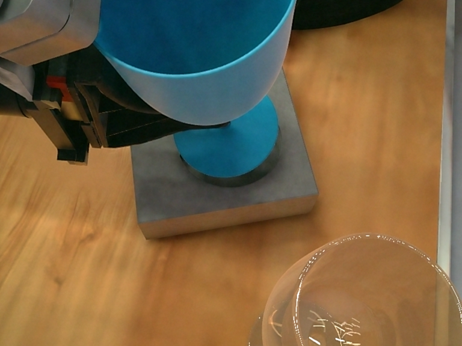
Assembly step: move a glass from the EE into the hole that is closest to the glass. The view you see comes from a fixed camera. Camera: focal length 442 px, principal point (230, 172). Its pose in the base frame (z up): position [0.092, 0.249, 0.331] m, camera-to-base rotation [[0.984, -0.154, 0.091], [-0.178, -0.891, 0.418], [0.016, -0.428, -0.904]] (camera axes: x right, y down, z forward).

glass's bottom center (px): (225, 126)
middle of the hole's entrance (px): (229, 139)
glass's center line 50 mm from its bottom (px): (217, 99)
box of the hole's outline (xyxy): [177, 95, 282, 187]
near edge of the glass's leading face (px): (225, 177)
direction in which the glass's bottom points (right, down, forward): [0.08, 0.23, 0.97]
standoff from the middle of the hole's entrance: 19.1 mm
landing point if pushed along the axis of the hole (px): (225, 139)
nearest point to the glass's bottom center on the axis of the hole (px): (230, 126)

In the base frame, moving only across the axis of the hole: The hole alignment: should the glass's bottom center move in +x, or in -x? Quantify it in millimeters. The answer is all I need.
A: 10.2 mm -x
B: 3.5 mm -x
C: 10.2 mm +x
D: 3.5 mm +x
D

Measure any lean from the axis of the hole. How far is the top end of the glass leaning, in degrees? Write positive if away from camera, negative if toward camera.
-12°

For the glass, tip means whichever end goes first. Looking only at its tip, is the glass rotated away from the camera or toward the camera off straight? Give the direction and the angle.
Away from the camera, 12°

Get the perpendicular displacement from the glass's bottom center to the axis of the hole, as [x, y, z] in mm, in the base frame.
[3.5, -0.2, 0.0]

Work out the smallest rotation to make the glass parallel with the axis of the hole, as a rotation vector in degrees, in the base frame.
[-11, 8, 0]

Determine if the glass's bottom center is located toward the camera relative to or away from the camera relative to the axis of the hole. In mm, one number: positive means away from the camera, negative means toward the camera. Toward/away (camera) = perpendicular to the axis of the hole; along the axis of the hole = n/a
-0.5

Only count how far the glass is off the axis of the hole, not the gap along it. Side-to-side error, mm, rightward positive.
-3.4 mm

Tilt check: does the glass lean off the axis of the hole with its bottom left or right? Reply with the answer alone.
right

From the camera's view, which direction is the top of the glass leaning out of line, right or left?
Left

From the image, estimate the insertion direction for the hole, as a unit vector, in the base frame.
[0.00, 0.00, -1.00]
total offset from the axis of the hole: 3.5 mm
